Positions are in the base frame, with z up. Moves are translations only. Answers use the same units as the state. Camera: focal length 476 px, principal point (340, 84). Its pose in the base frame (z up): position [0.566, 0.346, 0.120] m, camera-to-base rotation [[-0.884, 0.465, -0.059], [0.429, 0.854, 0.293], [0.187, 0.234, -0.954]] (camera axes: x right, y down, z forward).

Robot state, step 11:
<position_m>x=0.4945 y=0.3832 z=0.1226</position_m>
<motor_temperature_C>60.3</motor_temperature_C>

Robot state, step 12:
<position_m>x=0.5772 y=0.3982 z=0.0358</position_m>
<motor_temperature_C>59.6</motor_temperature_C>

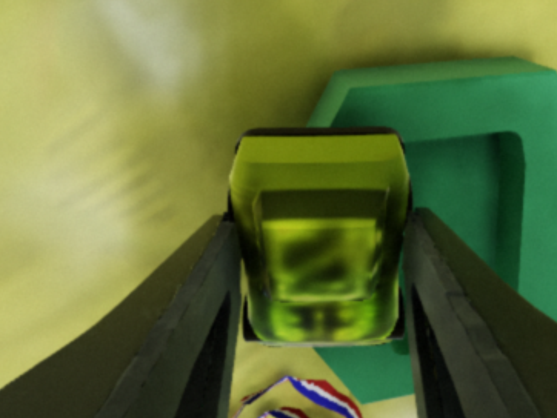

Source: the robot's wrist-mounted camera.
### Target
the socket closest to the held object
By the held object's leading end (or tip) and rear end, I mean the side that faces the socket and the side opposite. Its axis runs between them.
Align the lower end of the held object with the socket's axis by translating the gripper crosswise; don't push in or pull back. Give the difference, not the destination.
x=-0.0265 y=0.0252 z=0.0000
